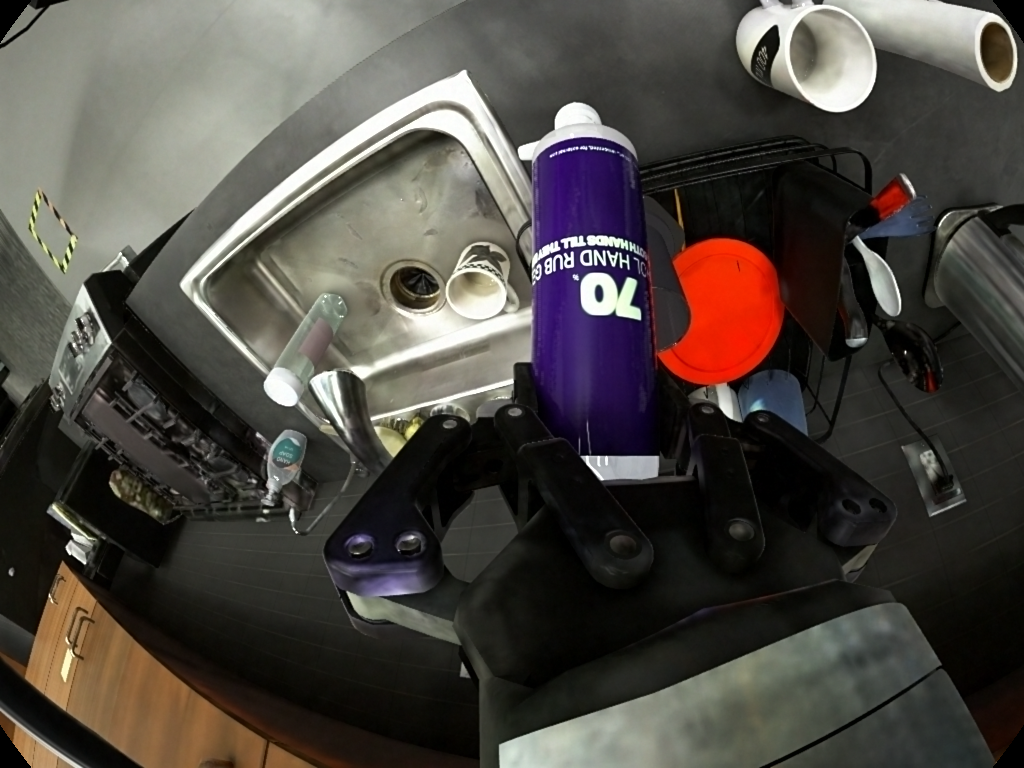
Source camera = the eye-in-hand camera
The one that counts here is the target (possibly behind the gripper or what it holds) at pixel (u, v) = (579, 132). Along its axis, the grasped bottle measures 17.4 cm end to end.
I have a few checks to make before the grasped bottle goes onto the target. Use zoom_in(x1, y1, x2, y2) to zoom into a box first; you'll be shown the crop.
zoom_in(460, 70, 680, 290)
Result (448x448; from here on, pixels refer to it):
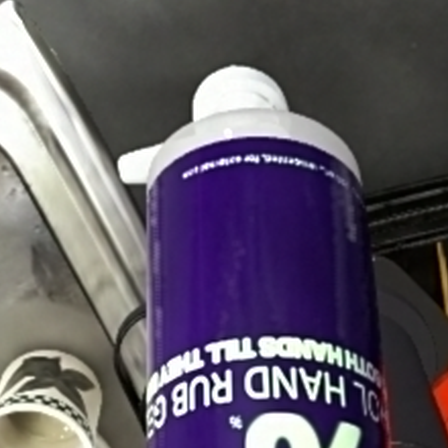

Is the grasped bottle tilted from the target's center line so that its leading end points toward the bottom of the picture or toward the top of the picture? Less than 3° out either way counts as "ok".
Up

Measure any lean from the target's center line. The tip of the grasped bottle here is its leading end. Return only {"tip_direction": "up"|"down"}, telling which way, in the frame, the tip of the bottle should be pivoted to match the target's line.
{"tip_direction": "down"}

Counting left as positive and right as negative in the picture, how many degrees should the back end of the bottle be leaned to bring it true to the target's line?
3.1°

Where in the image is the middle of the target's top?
[243, 128]

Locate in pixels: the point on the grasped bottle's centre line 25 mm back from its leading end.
[259, 257]

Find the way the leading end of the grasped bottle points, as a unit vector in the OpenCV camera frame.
[0.03, -0.98, 0.17]

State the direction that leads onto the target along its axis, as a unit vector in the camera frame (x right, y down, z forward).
[0.10, -0.73, 0.68]

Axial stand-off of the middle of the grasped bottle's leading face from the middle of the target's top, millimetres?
Hard to tell from nearly end-on: roughly 32 to 58 mm. A side view would settle it.

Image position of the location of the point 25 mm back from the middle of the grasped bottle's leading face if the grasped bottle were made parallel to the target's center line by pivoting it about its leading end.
[259, 203]

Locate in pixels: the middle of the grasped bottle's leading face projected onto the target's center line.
[251, 168]

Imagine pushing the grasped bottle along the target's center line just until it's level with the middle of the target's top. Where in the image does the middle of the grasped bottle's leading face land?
[244, 129]
